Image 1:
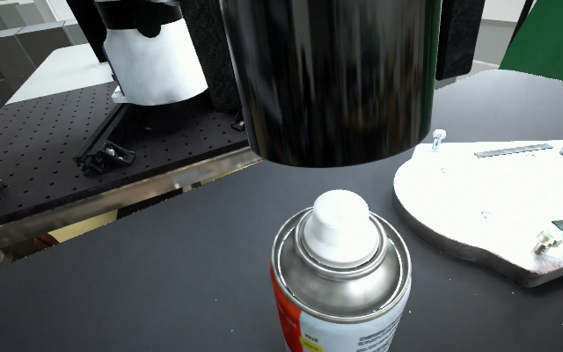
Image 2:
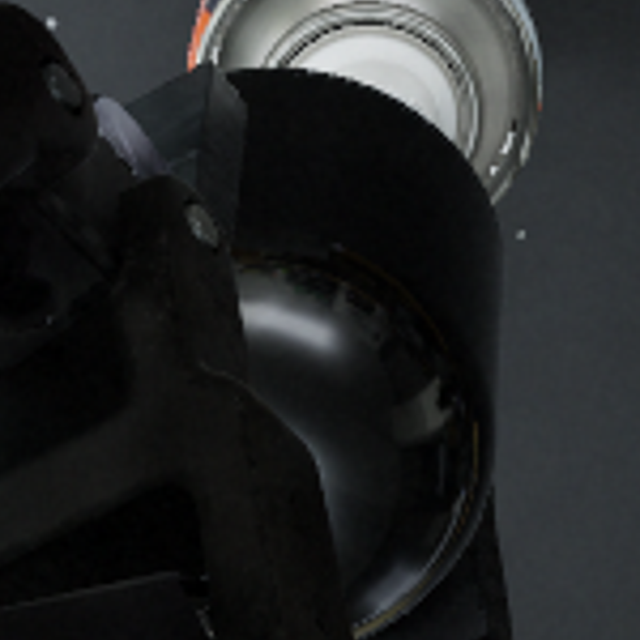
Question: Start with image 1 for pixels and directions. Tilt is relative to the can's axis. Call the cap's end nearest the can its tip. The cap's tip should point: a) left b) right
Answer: a

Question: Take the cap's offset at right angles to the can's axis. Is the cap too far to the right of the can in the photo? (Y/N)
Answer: N

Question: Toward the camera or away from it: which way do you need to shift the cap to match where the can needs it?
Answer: Toward

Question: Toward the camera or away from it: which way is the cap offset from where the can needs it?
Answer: Away

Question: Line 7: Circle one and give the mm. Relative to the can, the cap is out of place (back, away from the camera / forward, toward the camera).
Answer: Back, away from the camera, 13 mm

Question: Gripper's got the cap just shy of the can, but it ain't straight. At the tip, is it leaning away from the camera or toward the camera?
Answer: Toward

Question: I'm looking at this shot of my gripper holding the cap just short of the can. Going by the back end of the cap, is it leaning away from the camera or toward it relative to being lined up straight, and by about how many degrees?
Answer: Away from the camera, 8°

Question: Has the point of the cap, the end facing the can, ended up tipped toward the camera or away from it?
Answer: Toward the camera
